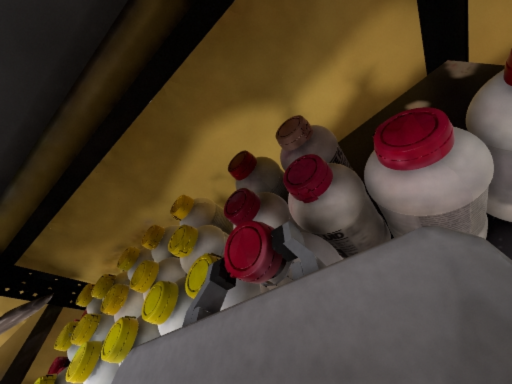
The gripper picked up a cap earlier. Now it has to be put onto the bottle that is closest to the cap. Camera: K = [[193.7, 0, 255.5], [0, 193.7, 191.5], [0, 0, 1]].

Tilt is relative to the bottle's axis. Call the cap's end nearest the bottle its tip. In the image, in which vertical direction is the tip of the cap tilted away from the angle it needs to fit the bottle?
Up

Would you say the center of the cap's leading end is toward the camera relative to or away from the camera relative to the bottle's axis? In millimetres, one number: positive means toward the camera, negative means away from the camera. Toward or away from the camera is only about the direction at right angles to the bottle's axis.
-6.8

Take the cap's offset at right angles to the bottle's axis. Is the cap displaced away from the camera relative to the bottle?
Yes

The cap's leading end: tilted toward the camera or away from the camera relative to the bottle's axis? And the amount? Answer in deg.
7° away
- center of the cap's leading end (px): x=258, y=253
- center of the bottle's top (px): x=270, y=257
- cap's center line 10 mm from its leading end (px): x=249, y=250
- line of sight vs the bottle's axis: 42°
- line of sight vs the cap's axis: 39°
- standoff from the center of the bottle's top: 7.2 mm
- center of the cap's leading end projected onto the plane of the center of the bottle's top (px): x=263, y=256
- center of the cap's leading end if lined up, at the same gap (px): x=264, y=254
